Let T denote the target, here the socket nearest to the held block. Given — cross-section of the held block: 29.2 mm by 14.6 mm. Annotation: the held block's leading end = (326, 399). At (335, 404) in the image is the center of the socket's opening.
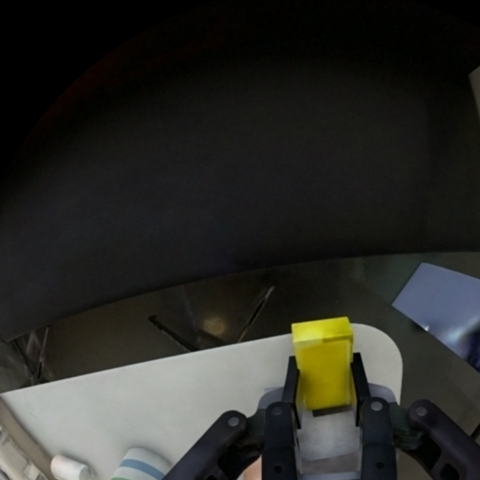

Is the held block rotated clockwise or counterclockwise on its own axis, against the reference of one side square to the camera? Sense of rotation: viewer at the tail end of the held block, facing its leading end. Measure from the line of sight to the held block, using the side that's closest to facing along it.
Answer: counterclockwise
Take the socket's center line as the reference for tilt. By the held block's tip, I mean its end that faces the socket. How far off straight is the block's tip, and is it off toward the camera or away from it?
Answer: 15°, away from the camera
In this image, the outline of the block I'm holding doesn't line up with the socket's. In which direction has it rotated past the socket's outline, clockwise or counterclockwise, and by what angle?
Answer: Clockwise, 4°.
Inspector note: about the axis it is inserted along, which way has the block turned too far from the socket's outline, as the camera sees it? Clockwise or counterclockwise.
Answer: clockwise
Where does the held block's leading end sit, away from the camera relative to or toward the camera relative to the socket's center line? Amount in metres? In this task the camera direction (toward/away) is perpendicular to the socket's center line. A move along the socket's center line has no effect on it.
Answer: away, 0.001 m
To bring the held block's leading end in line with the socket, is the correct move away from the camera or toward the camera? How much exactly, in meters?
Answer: toward, 0.001 m
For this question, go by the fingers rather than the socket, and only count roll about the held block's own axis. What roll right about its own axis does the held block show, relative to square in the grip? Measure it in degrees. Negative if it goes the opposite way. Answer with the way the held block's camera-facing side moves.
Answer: 6
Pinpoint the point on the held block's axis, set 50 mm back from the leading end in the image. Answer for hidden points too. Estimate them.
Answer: (322, 343)
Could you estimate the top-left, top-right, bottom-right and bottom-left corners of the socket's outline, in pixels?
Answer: (309, 399), (355, 392), (362, 408), (313, 417)
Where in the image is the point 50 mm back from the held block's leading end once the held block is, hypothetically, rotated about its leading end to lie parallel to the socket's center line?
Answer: (322, 330)
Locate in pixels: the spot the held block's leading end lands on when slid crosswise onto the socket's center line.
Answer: (335, 399)
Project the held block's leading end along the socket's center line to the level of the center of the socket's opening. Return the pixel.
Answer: (327, 403)
